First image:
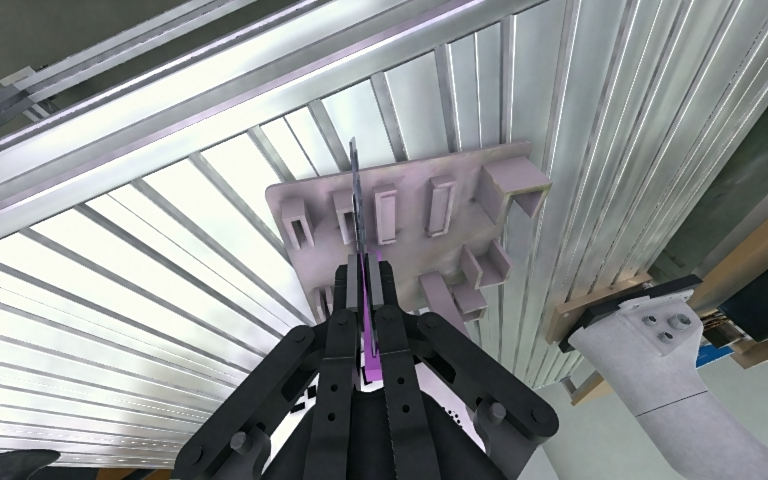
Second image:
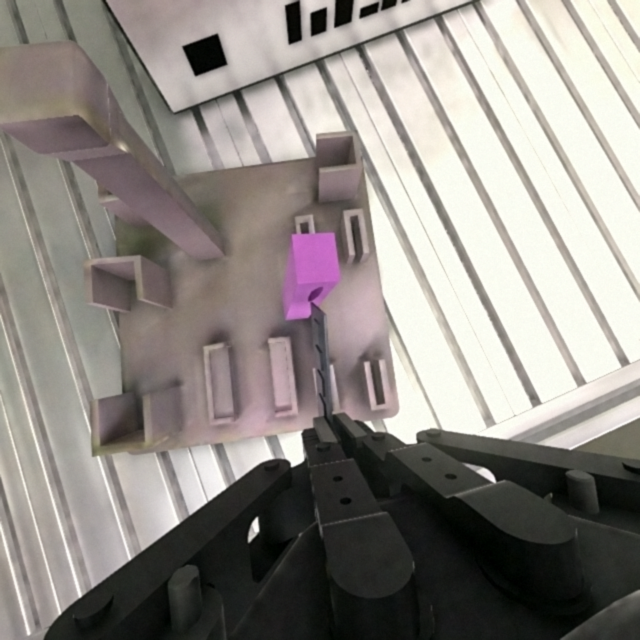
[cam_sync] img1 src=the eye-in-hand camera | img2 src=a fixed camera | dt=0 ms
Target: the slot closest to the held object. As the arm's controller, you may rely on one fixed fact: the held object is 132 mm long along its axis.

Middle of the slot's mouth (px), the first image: (373, 336)
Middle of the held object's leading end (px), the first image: (374, 339)
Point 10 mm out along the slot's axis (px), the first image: (373, 329)
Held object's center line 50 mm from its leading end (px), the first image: (367, 278)
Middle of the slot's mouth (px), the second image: (314, 295)
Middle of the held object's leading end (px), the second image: (317, 307)
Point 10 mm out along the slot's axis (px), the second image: (316, 314)
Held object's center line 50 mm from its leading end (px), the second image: (323, 402)
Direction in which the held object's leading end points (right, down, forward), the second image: [-0.06, -0.96, -0.26]
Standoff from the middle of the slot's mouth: 7.5 mm
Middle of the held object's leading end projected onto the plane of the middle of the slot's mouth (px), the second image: (315, 292)
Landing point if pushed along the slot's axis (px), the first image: (374, 344)
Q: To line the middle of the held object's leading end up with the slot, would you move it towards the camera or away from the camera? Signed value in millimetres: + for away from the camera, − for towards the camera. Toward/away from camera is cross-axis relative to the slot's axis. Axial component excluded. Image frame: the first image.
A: 6.2
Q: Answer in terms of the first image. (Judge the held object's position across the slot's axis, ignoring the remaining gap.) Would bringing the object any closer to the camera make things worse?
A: Yes
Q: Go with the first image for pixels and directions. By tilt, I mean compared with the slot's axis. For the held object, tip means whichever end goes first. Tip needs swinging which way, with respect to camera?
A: Away from the camera.
